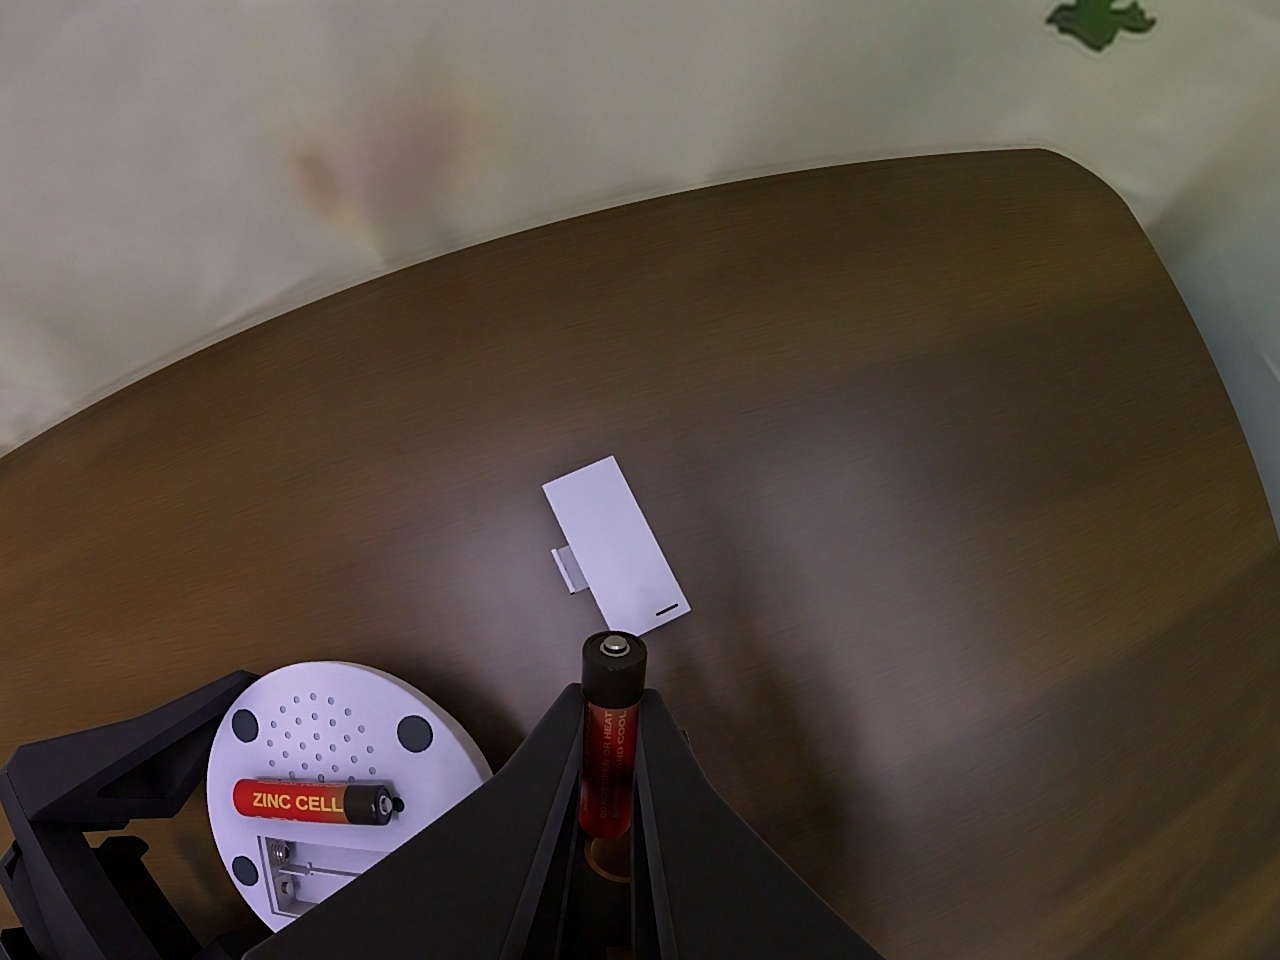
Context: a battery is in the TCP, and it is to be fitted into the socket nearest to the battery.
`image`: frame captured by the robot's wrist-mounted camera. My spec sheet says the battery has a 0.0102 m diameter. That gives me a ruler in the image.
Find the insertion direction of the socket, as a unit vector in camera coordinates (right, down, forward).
[-0.17, 0.93, 0.32]

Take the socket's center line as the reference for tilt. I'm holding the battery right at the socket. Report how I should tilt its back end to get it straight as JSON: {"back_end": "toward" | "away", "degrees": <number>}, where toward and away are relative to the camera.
{"back_end": "away", "degrees": 2}

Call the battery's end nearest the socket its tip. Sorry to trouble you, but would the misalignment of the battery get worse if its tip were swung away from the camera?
Yes

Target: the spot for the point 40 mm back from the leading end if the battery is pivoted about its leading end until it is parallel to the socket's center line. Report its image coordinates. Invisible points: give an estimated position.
(639, 663)

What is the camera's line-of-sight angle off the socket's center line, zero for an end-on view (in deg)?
38°

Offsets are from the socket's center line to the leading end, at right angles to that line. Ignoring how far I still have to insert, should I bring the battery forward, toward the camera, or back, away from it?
I should bring it forward.

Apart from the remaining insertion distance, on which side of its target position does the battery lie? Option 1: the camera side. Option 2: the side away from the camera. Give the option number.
2

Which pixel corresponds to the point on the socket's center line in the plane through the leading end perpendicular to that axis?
(623, 850)

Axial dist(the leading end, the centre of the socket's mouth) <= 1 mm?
Yes

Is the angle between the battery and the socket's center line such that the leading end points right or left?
Right

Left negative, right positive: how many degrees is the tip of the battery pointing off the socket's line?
6°

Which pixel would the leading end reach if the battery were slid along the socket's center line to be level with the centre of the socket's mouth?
(604, 822)

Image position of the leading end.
(605, 820)

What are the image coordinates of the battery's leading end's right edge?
(630, 824)

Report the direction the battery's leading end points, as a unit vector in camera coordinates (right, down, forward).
[-0.07, 0.94, 0.35]

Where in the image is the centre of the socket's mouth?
(622, 852)

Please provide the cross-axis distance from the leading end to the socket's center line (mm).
8 mm

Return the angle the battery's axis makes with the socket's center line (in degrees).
6°
